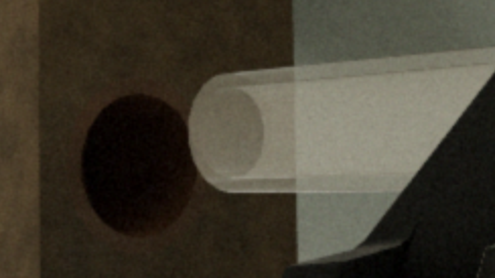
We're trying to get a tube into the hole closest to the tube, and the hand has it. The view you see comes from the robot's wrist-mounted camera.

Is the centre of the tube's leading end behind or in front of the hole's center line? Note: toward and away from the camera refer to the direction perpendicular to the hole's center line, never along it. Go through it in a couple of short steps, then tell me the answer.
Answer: Leading end at (232, 132), hole at (141, 165)
Gap along the axis ≈ 7.2 mm
Pushed straight in, it lands at (190, 135)
Its miss has a component of 49.7 px away from the viewer
Scale that way ≈ 7.17 px/mm
Offset = 49.7 / 7.17 = 6.9 mm
So: behind
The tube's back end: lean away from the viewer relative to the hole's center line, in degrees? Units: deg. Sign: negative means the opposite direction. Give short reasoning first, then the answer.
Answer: Leading end at (232, 132)
20 mm back along its center line: (377, 124)
If it were straight, that would be at (369, 124)
The difference has a component of 7.7 px away from the viewer
At about 6.9 px/mm, that's 7.7 / 6.9 = 1.1 mm
Its back end leans asin(1.1 / 20) = 3° that way, so its leading end points toward the viewer
So: 3
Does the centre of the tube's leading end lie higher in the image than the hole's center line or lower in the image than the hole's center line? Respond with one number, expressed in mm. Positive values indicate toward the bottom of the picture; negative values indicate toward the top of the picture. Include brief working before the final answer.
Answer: Leading end at (232, 132), hole at (141, 165)
Gap along the axis ≈ 7.2 mm
Pushed straight in, it lands at (190, 135)
Its miss has a component of 28.2 px toward the top of the picture
Scale that way ≈ 9.09 px/mm
Offset = 28.2 / 9.09 = 3.1 mm
So: -3.1
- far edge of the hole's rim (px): (197, 162)
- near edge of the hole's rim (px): (80, 168)
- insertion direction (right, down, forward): [-0.71, 0.06, 0.70]
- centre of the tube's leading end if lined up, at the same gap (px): (183, 164)
